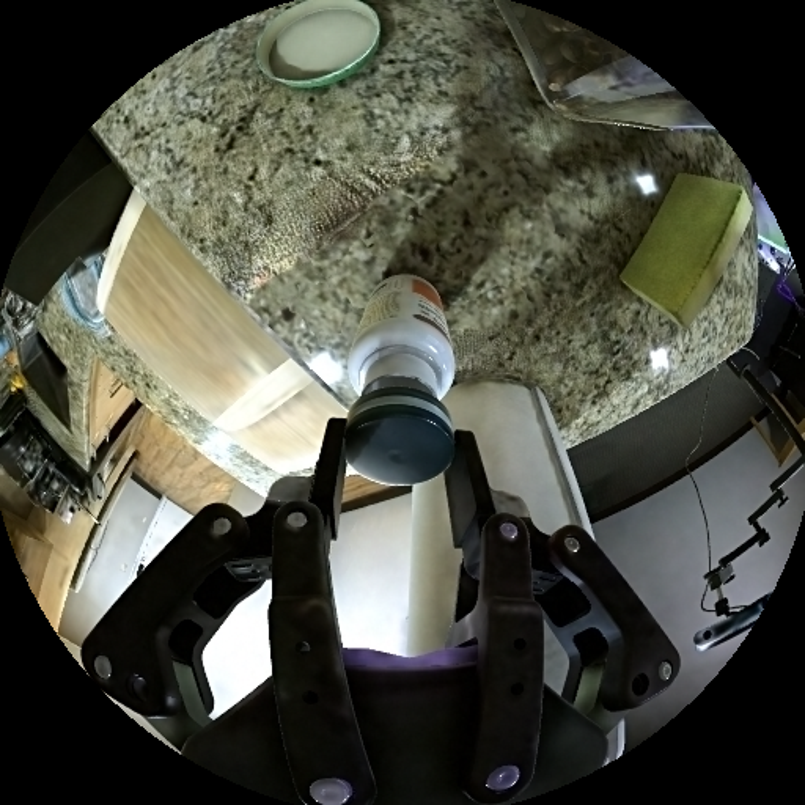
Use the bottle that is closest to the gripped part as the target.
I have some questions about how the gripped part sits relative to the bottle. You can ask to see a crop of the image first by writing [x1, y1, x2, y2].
[330, 330, 490, 490]
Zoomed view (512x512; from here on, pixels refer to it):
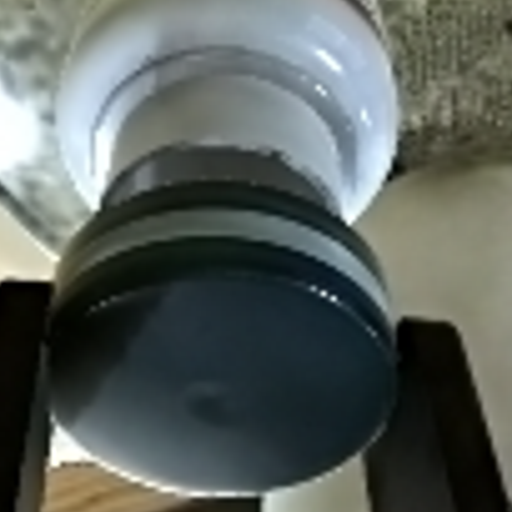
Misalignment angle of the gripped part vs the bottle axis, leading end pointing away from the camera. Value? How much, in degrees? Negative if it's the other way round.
1
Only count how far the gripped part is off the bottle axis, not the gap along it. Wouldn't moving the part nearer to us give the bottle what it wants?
Yes
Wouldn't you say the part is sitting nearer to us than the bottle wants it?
No
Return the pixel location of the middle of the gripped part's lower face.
[219, 313]
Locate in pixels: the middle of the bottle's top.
[219, 240]
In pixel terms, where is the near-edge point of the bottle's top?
[225, 136]
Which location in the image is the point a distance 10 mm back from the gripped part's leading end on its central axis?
[216, 377]
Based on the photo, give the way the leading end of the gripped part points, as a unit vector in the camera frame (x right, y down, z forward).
[0.03, -0.65, 0.76]
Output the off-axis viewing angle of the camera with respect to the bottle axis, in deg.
42 degrees
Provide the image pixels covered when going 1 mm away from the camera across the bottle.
5.9
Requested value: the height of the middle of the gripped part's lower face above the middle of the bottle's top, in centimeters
1.11 cm
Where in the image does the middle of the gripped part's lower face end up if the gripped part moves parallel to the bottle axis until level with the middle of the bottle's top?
[223, 249]
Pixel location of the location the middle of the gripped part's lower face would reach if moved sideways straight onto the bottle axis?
[215, 303]
